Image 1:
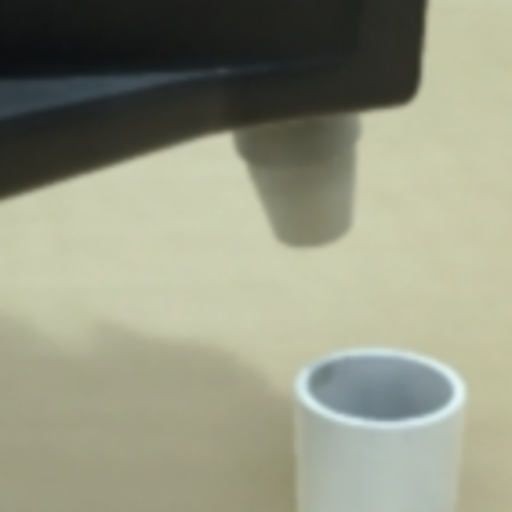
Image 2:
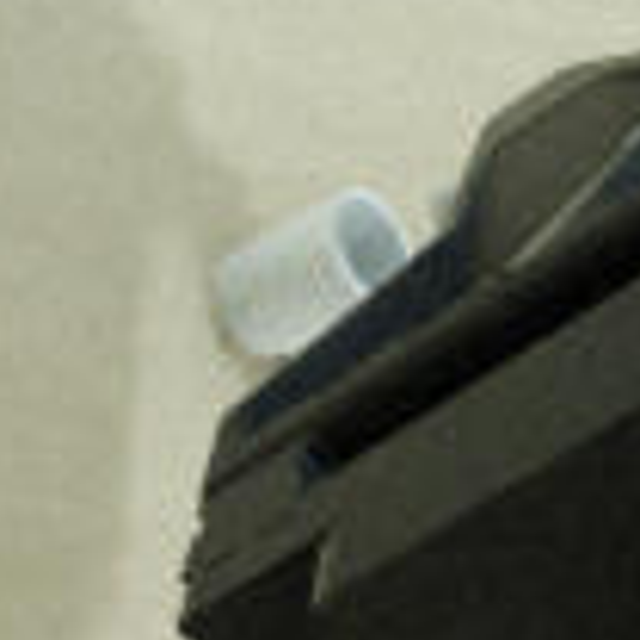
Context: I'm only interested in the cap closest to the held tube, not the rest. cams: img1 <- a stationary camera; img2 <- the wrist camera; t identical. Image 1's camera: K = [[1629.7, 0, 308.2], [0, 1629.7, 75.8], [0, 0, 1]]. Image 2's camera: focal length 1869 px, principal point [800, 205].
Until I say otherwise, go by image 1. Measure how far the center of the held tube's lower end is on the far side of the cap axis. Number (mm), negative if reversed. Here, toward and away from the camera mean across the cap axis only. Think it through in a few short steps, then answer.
Image 1: leading end at [313, 230], cap at [380, 386]
Image 2: leading end at [450, 214], cap at [373, 248]
Let g be the gap along the axis, d the offset away from image 1's camera, and s the offset to the right in image 1
s ≈ -6.3 mm
In image 1 it looks 12.5 mm out along the axis: 0.89 g + 0.45 d + 0.01 s = 12.5
In image 2 it looks 0.1 mm across the axis (down is positive): -0.92 d + 0.4 s = 0.1
Solving: g = 15.6 mm, d = -2.8 mm
Final answer: -2.8
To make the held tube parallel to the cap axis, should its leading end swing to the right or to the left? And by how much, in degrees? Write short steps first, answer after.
Leading end at [313, 230]
10 mm back along its center line: [297, 126]
If it were straight, that would be at [317, 117]
The difference has a component of 19.5 px to the left
At about 12.24 px/mm, that's 19.5 / 12.24 = 1.6 mm
Its back end leans asin(1.6 / 10) = 9° that way, so its leading end points to the right
Final answer: 9° left
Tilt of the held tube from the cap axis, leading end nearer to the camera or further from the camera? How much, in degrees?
11° further
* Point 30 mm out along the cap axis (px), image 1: [397, 58]
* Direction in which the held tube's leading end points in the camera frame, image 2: [-0.82, 0.20, 0.54]
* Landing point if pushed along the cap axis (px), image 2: [343, 263]
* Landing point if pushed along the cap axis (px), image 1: [307, 397]
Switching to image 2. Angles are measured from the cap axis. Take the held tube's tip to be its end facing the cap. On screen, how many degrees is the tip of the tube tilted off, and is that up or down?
6°, up
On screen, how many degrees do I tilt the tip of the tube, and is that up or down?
6°, down
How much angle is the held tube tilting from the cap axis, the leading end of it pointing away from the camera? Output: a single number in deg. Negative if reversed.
13
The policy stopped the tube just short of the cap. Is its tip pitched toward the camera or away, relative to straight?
Its tip is pitched away from the camera.
